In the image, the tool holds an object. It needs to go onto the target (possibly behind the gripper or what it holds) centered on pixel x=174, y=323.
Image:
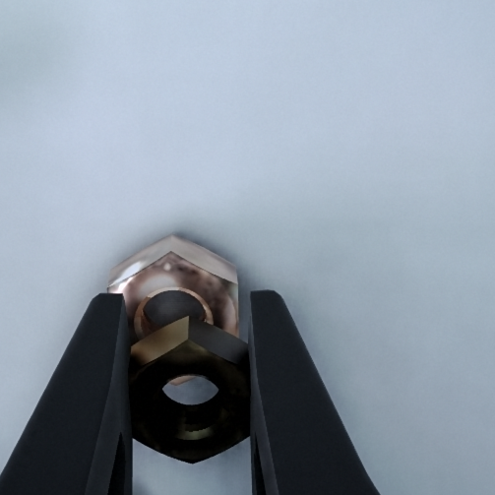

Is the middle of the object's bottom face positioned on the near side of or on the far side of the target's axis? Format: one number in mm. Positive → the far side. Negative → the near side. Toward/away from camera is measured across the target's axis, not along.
5.6

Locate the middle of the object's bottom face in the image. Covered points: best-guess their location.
(190, 374)

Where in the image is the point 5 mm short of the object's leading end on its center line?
(190, 397)

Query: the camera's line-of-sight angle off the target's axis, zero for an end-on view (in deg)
25°

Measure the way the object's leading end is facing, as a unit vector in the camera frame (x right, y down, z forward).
[-0.01, -0.43, 0.90]

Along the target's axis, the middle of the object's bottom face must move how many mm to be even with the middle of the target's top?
2.6 mm

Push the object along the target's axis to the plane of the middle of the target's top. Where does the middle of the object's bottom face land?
(190, 364)

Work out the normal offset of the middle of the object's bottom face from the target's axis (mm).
6.0 mm
